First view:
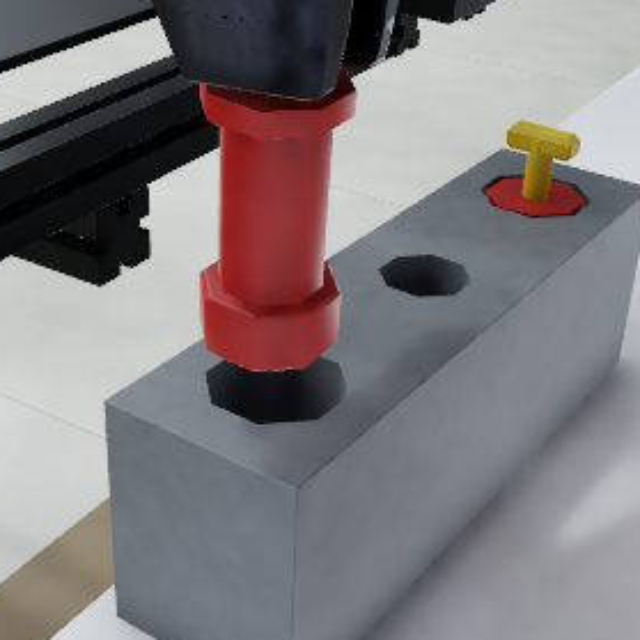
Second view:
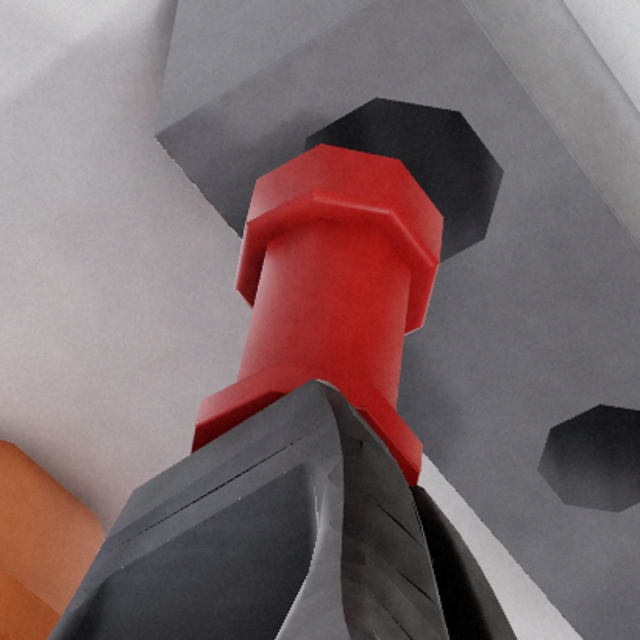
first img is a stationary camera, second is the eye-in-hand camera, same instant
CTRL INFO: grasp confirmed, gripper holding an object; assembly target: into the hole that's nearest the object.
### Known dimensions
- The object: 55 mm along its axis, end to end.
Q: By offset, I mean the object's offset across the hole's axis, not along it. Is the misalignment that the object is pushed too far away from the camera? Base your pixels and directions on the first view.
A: No

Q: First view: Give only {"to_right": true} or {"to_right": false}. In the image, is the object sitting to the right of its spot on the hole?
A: {"to_right": false}

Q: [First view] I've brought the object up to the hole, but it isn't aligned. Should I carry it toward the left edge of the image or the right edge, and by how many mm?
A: The right edge, 1.5 mm

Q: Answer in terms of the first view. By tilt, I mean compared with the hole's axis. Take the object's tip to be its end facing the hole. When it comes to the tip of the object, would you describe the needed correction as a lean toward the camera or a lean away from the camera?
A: Toward

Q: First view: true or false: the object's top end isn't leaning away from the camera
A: true
